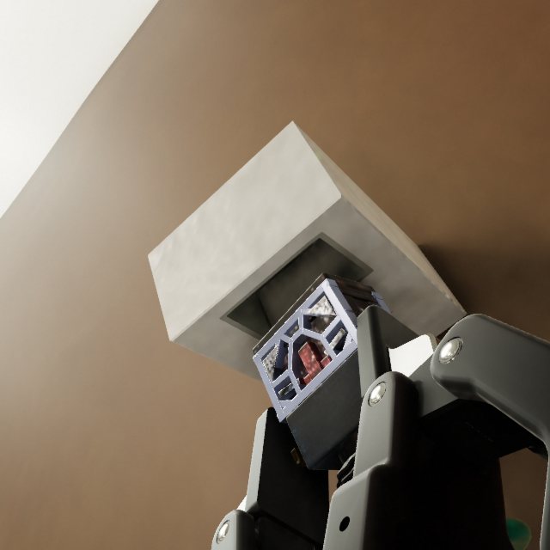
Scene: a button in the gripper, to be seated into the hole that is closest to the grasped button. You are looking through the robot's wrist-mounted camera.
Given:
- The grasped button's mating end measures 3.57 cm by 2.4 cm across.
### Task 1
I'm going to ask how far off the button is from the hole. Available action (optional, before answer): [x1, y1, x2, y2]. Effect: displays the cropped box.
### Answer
[110, 170, 420, 480]
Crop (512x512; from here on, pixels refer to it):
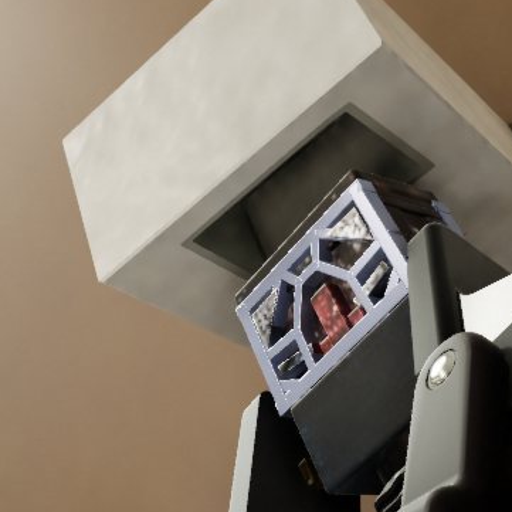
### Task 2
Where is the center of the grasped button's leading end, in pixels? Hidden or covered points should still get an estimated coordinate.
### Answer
(331, 243)
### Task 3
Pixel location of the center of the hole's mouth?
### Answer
(309, 204)
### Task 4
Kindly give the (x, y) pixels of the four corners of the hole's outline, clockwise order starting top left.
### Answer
(190, 240), (349, 107), (424, 169), (276, 287)
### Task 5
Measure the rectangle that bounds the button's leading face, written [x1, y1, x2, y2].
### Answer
[229, 162, 432, 312]
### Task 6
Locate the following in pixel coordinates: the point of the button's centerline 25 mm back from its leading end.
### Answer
(394, 354)
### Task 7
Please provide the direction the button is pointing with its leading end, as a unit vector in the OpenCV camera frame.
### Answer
[-0.38, -0.69, 0.61]
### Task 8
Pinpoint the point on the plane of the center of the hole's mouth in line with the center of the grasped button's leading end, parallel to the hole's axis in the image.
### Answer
(323, 227)
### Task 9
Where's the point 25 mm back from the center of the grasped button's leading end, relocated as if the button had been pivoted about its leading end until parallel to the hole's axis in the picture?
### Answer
(385, 353)
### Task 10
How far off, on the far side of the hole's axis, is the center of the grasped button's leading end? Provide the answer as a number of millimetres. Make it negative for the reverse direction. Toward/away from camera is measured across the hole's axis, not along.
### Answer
7.9
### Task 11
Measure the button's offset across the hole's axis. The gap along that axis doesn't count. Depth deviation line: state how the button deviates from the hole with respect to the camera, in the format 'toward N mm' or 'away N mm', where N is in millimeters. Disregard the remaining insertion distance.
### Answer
away 7.9 mm
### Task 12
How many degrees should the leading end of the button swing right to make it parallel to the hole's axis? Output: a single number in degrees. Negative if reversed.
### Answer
3
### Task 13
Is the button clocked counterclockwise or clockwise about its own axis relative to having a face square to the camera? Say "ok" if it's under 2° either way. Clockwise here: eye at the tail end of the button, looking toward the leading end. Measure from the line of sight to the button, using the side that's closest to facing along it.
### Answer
Counterclockwise
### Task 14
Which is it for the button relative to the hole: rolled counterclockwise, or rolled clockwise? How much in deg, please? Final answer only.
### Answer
Counterclockwise, 11°
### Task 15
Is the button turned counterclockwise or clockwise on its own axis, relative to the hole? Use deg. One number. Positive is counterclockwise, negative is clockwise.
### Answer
11
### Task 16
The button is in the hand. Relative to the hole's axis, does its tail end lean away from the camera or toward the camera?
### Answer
Away
